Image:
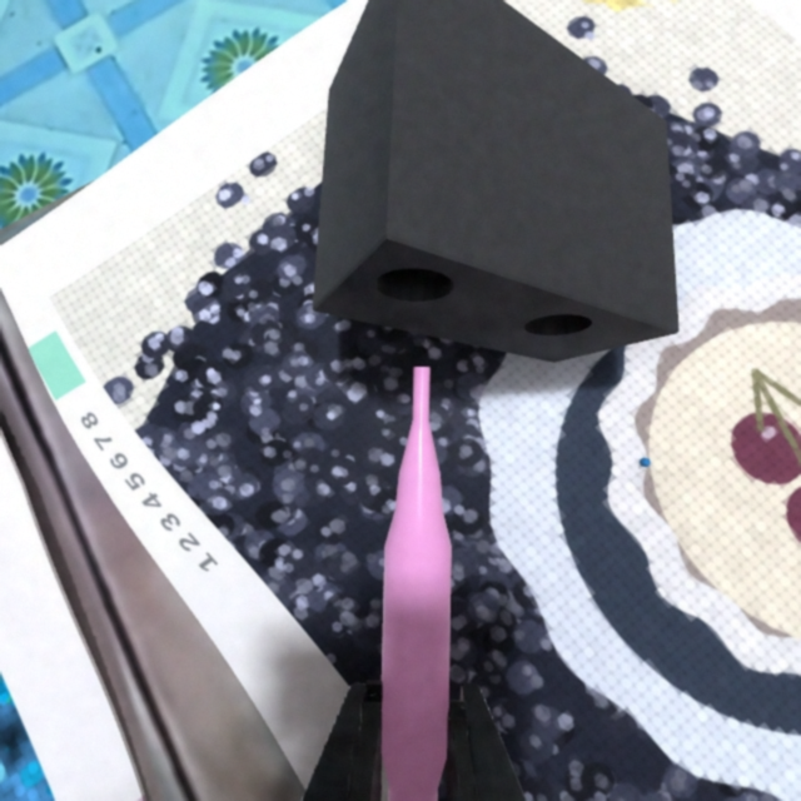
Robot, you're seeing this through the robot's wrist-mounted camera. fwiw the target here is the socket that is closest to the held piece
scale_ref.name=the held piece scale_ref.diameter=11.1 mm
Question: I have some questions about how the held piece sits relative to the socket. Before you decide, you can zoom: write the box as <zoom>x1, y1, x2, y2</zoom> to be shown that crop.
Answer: <zoom>250, 230, 650, 630</zoom>
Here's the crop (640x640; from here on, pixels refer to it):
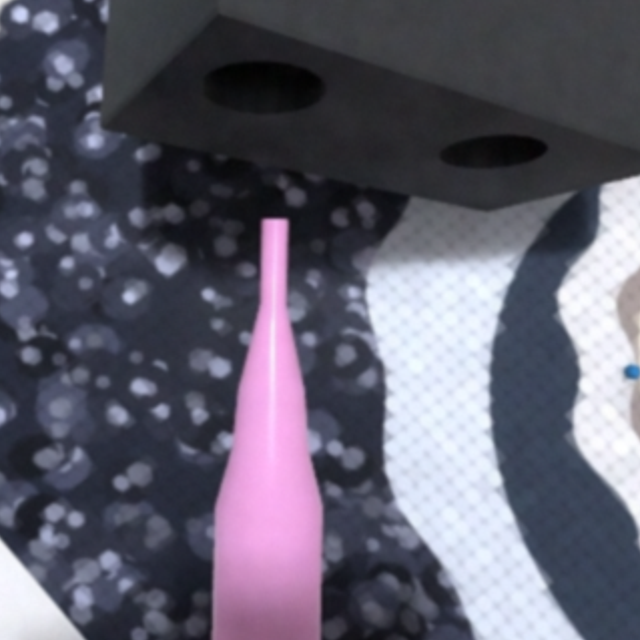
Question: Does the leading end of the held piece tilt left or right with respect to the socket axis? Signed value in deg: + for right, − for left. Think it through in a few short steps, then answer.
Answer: Leading end at (274, 220)
30 mm back along its center line: (269, 506)
If it were straight, that would be at (265, 513)
The difference has a component of 4.5 px right
At about 9.81 px/mm, that's 4.5 / 9.81 = 0.5 mm
Its tail end leans asin(0.5 / 30) = 1° that way, so its leading end points left
Answer: -1
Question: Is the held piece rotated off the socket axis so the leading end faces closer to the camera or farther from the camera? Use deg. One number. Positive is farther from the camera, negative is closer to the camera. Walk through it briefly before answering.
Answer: If it were straight, the held piece would be seen about 77° from end-on
It's seen about 83° from end-on
Its tail end leans 83 - 77 = 6° farther from the camera, so its leading end points closer to the camera
Answer: -6
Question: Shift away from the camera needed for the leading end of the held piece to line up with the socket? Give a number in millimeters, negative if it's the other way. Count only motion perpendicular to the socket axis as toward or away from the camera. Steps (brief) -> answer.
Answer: Leading end at (274, 220), socket at (263, 90)
Gap along the axis ≈ 13.3 mm
Pushed straight in, it lands at (278, 102)
Its miss has a component of 11.7 px farther from the camera
Scale that way ≈ 3.84 px/mm
Offset = 11.7 / 3.84 = 3.0 mm
Answer: -3.0
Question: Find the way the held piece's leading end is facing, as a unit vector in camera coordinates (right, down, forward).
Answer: [0.02, -1.00, 0.05]
